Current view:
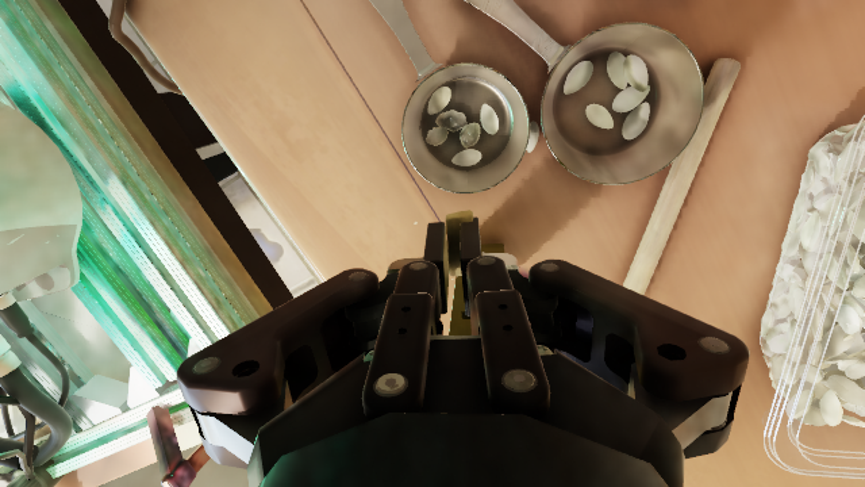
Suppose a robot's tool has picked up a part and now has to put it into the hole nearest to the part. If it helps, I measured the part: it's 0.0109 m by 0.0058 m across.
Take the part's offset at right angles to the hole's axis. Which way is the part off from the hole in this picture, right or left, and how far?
Left, 4.7 mm
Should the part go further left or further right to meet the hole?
right
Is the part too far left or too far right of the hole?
left
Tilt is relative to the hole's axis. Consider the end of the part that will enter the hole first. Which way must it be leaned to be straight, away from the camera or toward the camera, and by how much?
Toward the camera, 5°
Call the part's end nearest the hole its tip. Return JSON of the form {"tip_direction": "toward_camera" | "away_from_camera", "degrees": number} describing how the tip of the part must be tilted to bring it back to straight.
{"tip_direction": "toward_camera", "degrees": 5}
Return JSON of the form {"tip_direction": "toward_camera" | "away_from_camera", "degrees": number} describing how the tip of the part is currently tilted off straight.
{"tip_direction": "away_from_camera", "degrees": 5}
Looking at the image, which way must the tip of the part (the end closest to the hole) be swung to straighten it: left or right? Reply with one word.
right
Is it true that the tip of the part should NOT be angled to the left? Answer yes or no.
yes
